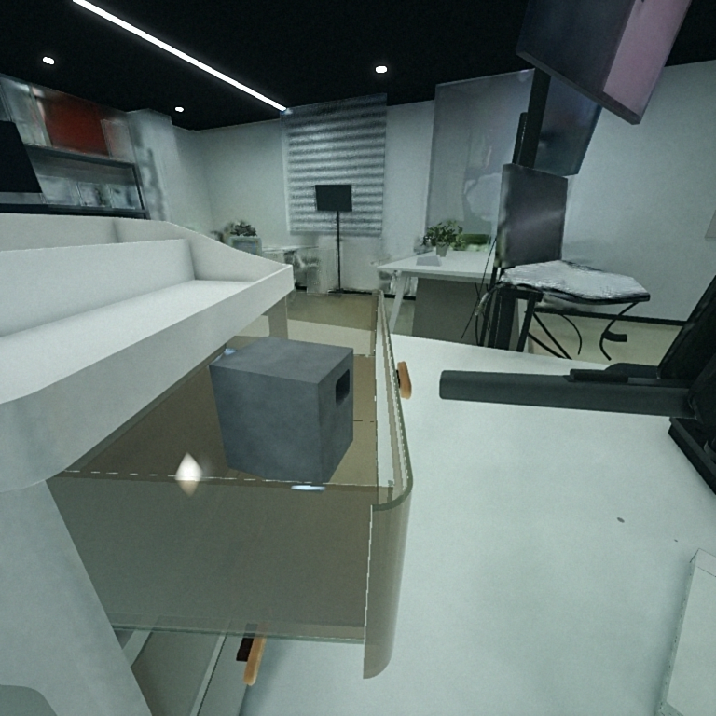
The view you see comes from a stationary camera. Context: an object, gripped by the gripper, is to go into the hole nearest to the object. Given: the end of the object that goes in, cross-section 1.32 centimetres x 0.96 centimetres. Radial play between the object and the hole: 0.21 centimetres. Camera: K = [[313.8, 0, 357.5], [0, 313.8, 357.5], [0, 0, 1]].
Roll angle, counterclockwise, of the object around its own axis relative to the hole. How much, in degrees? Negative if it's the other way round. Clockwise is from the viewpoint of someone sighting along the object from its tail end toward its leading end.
-7
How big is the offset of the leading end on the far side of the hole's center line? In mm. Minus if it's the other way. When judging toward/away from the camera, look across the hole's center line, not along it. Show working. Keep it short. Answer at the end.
Leading end at (439, 384), hole at (342, 388)
Gap along the axis ≈ 41.8 mm
Pushed straight in, it lands at (342, 369)
Its miss has a component of 3.2 px toward the camera
Scale that way ≈ 0.75 px/mm
Offset = 3.2 / 0.75 = 4.3 mm
=> -4.3
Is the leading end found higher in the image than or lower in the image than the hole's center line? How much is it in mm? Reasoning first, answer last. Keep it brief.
Leading end at (439, 384), hole at (342, 388)
Gap along the axis ≈ 41.8 mm
Pushed straight in, it lands at (342, 369)
Its miss has a component of 18.9 px up in the image
Scale that way ≈ 2.23 px/mm
Offset = 18.9 / 2.23 = 8.5 mm
=> higher, 8.5 mm
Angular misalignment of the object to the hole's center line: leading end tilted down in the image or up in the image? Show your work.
Leading end at (439, 384)
50 mm back along its center line: (583, 392)
If it were straight, that would be at (583, 406)
The difference has a component of 13.4 px up in the image
At about 2.8 px/mm, that's 13.4 / 2.8 = 4.8 mm
Its tail end leans asin(4.8 / 50) = 6° that way, so its leading end points down in the image
=> down
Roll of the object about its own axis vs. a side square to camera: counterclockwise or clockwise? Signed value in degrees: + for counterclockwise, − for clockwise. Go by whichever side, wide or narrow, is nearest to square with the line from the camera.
+19
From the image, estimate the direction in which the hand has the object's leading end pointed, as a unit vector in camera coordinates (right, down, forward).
[-0.96, -0.04, 0.28]
